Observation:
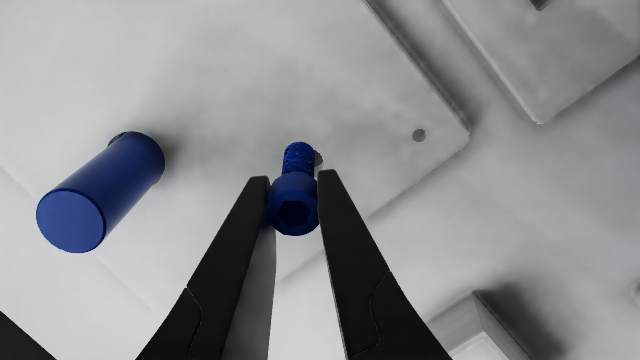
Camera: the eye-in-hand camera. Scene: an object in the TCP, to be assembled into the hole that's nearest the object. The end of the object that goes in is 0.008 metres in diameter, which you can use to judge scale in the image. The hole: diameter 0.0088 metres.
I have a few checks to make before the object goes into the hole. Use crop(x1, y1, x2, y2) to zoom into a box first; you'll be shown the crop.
crop(230, 60, 400, 230)
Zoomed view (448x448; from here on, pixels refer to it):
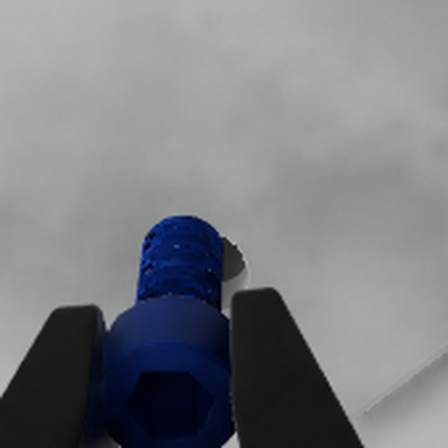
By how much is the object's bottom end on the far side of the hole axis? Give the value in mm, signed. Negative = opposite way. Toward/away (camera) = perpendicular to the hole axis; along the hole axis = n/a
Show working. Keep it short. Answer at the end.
Leading end at (183, 248), hole at (205, 273)
Gap along the axis ≈ 10.0 mm
Pushed straight in, it lands at (192, 218)
Its miss has a component of 50.2 px nearer to the camera
Scale that way ≈ 8.93 px/mm
Offset = 50.2 / 8.93 = 5.6 mm
Answer: -5.6
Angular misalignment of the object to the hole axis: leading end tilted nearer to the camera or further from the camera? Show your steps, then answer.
Leading end at (183, 248)
20 mm back along its center line: (174, 353)
If it were straight, that would be at (160, 321)
The difference has a component of 28.7 px further from the camera
At about 10.51 px/mm, that's 28.7 / 10.51 = 2.7 mm
Its tail end leans asin(2.7 / 20) = 8° that way, so its leading end points nearer to the camera
Answer: Nearer
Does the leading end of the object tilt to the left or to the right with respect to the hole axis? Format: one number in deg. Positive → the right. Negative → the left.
-6
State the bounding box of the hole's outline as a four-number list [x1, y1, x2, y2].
[163, 234, 246, 312]
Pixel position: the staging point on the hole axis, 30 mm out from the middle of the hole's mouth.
(175, 386)
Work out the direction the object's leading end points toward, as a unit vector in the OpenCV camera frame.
[0.01, -0.50, 0.86]
